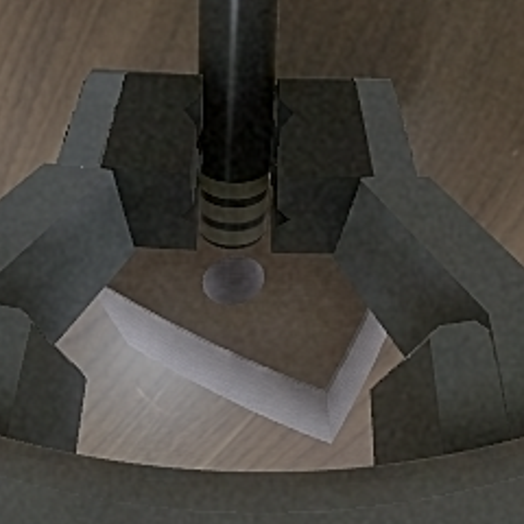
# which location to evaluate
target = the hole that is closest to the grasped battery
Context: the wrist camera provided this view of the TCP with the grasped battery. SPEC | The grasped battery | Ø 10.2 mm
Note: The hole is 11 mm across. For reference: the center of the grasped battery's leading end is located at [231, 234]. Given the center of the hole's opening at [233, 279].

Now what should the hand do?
Swing the grasped battery's back end 13° left and 9° towards the camera, pivoting on its leading end. Move the grasped battery 1.8 mm left and 2.9 mm away from the camera. Then push it straight in.
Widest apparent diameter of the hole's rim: 62 px
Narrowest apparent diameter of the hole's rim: 48 px
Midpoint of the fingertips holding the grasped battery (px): [239, 102]
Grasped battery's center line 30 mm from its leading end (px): [237, 47]
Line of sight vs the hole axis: 36°
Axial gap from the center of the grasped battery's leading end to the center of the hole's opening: 15.4 mm
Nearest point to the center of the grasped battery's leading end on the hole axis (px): [216, 224]
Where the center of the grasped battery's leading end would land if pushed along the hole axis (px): [246, 289]
